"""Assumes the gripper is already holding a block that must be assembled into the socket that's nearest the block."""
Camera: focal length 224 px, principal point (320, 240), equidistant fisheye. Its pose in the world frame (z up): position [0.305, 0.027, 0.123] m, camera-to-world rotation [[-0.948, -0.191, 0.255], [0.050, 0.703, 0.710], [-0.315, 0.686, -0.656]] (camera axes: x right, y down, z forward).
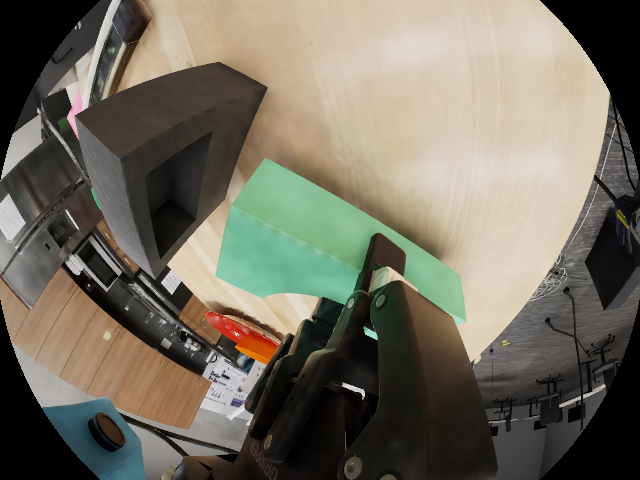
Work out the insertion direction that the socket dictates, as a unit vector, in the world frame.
[0.82, -0.57, 0.00]
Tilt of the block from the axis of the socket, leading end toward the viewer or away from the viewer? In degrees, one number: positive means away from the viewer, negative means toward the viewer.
-2
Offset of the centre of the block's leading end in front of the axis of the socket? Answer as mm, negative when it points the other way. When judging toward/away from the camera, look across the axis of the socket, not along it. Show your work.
Leading end at (233, 224), socket at (178, 204)
Gap along the axis ≈ 33.1 mm
Pushed straight in, it lands at (189, 193)
Its miss has a component of 3.0 px away from the viewer
Scale that way ≈ 0.66 px/mm
Offset = 3.0 / 0.66 = 4.5 mm
Answer: -4.5
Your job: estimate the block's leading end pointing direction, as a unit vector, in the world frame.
[0.83, -0.53, 0.14]
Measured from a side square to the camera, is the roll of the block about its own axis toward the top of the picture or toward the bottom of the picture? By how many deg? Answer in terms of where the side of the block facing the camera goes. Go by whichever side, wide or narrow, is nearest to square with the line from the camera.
Up, 34°
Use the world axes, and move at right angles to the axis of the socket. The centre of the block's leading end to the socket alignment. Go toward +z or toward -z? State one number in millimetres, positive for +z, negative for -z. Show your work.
Move toward the bottom of the picture ≈ 9.0 mm, along [0.29, 0.42, 0.86]
Move away from the viewer ≈ -4.6 mm, along [0.49, 0.70, -0.51]
z: 9.0 × 0.86 + -4.6 × -0.51 = 10.1 mm
Answer: 10.1
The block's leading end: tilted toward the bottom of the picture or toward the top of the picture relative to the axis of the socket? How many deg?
Down, 8°
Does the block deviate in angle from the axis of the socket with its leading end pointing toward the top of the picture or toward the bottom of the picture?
Down
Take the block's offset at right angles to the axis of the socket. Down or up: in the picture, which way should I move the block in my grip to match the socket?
down
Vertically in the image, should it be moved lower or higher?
Lower
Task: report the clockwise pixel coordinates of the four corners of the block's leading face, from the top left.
(265, 157), (235, 234), (214, 276), (230, 206)
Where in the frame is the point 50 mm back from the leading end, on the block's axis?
(311, 263)
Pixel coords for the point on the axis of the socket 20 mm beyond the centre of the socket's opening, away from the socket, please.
(204, 224)
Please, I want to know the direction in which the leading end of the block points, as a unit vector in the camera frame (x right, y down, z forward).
[-0.86, -0.44, -0.26]
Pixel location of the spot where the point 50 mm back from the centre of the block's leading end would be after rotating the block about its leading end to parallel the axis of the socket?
(306, 273)
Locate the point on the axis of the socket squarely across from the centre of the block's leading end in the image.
(223, 237)
